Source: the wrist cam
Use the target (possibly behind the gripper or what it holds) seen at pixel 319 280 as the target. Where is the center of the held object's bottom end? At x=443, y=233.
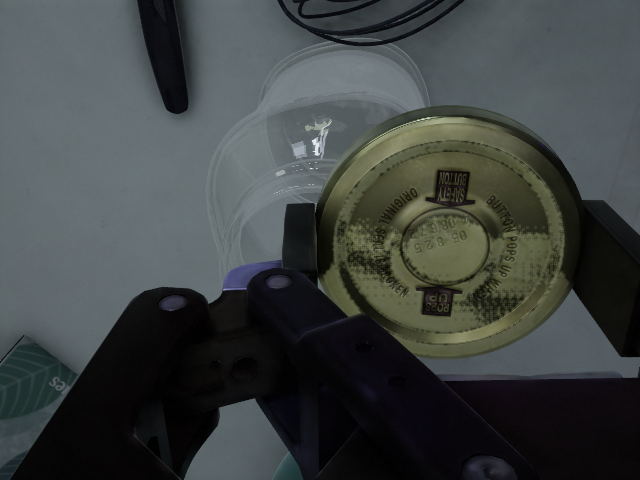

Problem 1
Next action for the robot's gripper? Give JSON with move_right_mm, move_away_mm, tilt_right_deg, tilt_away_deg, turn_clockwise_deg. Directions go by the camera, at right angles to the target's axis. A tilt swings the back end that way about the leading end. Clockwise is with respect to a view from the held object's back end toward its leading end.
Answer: {"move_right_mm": -33.1, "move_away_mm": 17.9, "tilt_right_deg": 1, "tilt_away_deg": 1, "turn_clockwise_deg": 0}
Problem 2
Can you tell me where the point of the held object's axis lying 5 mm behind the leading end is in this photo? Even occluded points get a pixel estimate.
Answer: x=444, y=241
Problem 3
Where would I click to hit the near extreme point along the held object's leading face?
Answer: x=449, y=104
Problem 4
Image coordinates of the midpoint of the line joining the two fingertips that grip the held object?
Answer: x=438, y=226
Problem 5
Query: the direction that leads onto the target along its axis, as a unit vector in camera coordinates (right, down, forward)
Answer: [0.08, -0.43, 0.90]
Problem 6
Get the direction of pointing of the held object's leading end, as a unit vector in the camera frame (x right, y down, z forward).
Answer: [0.10, -0.42, 0.90]
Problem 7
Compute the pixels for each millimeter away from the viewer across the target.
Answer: 3.1
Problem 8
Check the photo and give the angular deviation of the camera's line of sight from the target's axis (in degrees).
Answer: 30
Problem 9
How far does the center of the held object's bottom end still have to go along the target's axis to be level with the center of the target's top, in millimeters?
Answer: 6.4 mm
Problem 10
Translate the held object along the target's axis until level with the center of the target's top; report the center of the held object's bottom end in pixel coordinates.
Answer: x=441, y=222
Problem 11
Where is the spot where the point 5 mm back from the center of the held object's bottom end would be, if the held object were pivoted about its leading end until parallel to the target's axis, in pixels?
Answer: x=445, y=241
